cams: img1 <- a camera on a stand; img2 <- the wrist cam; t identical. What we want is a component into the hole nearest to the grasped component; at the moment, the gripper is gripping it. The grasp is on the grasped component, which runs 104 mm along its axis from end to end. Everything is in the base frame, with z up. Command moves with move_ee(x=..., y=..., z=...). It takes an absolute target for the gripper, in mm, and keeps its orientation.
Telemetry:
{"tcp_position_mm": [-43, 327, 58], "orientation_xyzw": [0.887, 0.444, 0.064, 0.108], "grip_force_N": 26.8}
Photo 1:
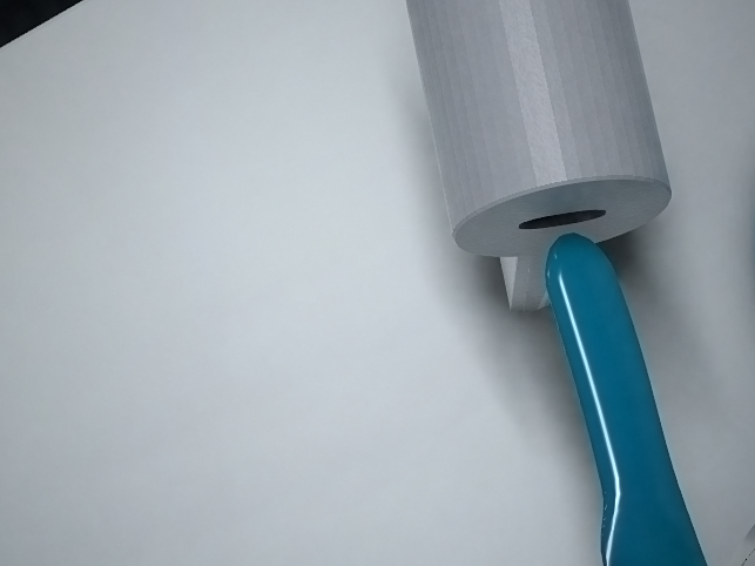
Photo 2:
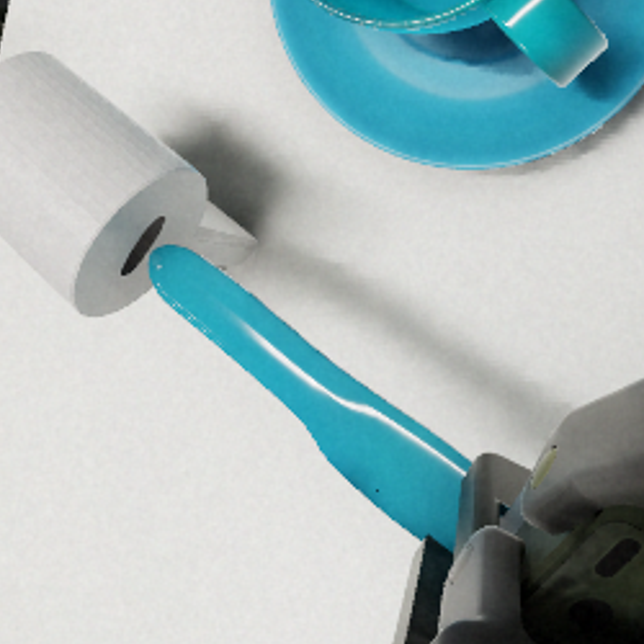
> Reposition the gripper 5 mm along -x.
move_ee(x=-48, y=327, z=58)
